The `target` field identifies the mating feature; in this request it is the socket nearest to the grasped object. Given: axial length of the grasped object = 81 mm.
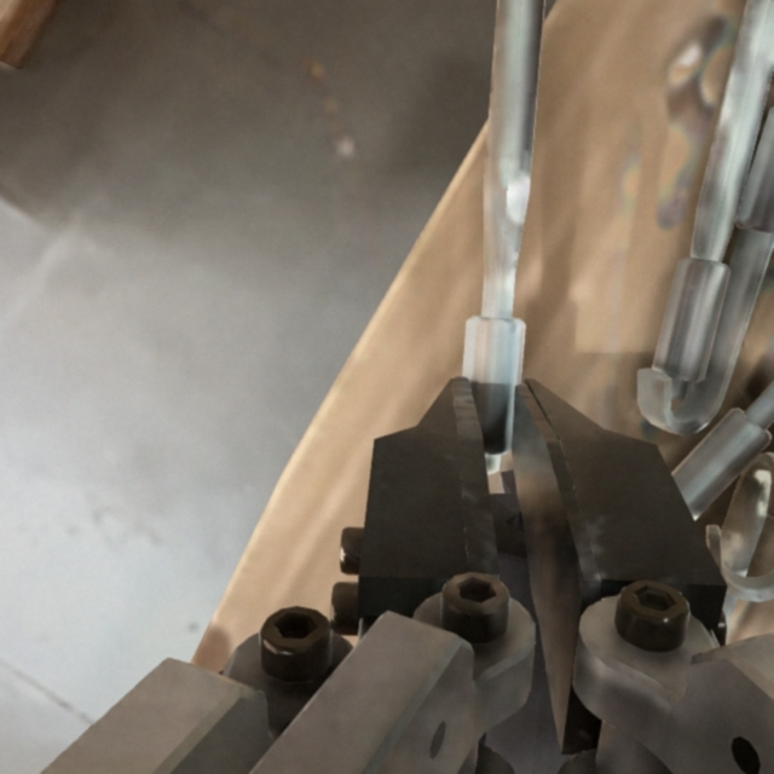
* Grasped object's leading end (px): (484, 472)
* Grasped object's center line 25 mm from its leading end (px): (497, 307)
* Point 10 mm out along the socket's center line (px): (551, 458)
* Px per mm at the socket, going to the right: 6.9
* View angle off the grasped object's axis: 76°
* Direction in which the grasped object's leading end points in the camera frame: [-0.06, 0.99, 0.15]
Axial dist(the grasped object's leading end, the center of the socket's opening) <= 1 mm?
No
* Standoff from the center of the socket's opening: 5.8 mm
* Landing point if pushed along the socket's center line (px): (480, 508)
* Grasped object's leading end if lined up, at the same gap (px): (548, 486)
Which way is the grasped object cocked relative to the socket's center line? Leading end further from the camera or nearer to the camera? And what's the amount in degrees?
Nearer, 1°
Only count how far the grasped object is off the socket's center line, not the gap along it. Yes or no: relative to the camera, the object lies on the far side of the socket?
Yes
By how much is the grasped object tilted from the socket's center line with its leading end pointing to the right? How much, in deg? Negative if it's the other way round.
1
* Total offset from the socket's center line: 10.3 mm
